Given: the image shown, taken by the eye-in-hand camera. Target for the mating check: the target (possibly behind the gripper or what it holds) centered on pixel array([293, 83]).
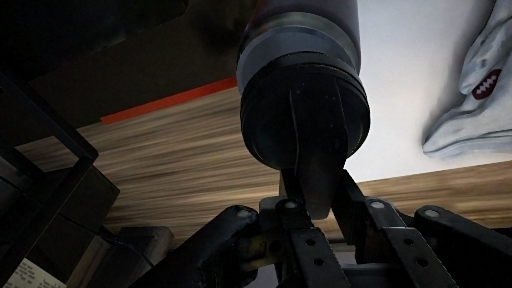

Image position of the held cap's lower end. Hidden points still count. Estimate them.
[300, 98]
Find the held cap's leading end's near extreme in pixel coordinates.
[309, 51]
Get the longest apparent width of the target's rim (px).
108
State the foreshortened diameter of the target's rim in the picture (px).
91
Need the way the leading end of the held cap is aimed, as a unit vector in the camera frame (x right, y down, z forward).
[-0.01, -0.73, 0.68]
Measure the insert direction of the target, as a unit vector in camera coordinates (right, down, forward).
[0.19, -0.69, 0.70]
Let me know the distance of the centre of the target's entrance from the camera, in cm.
22.0 cm
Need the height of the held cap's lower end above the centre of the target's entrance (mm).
7.6
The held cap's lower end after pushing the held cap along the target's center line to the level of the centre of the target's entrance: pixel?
[301, 91]
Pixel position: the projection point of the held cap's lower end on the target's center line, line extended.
[292, 89]
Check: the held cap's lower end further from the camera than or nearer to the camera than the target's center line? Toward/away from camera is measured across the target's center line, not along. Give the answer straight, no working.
further
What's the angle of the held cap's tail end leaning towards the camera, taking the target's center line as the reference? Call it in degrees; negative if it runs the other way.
-1
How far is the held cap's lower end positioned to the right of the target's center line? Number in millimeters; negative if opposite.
+5.9
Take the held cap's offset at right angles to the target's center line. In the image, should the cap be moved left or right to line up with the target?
Left
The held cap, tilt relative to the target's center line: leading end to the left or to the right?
left
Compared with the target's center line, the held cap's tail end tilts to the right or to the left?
right
